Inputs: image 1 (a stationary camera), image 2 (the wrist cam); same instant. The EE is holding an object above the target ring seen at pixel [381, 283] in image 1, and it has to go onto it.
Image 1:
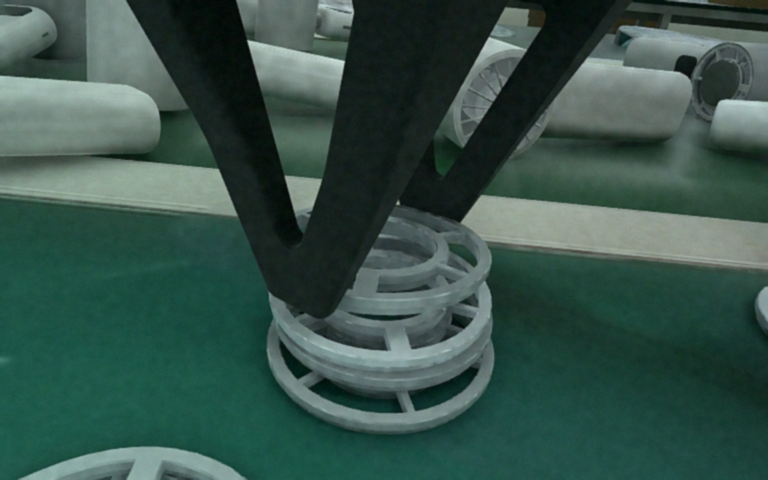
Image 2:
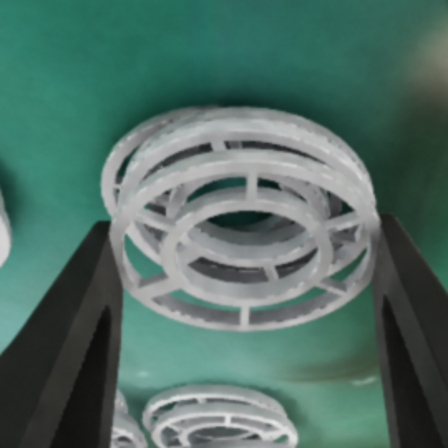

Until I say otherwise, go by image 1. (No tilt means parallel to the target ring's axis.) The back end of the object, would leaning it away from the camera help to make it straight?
No

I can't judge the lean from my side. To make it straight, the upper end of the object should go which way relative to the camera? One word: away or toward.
toward

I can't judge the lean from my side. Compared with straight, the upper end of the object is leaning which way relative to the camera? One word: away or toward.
away

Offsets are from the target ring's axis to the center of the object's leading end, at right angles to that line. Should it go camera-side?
Yes.

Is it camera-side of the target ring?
No.

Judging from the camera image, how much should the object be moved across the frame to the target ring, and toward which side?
2 mm toward the right

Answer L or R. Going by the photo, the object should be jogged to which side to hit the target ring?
R
